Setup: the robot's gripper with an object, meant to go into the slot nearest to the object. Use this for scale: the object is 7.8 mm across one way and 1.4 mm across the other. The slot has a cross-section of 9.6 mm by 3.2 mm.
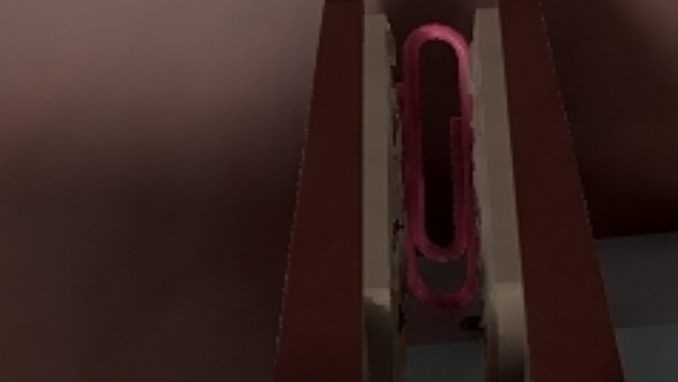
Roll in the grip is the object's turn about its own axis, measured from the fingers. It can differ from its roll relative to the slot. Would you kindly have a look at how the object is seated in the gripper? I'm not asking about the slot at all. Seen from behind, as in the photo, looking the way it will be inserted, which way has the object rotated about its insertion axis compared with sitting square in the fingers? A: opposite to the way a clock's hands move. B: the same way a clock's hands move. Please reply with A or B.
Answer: B
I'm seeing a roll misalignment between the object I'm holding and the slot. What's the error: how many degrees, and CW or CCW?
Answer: 15° CW
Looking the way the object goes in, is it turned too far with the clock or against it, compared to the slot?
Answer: With it
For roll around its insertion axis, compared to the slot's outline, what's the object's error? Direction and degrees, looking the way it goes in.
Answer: Clockwise 15°
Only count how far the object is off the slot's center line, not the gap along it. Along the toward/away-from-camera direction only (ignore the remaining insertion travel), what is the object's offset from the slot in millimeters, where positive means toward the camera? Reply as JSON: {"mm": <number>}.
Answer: {"mm": -2}
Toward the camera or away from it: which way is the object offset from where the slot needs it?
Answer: Away
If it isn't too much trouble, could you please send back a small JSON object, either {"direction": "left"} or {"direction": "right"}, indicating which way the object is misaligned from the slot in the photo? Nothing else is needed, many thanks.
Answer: {"direction": "left"}
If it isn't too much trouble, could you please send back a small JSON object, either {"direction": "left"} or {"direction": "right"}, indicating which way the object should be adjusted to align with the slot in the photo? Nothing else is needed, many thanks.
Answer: {"direction": "right"}
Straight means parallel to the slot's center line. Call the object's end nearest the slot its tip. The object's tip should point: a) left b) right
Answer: b
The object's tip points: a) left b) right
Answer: a
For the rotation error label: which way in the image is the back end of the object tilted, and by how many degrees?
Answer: Right, 4°
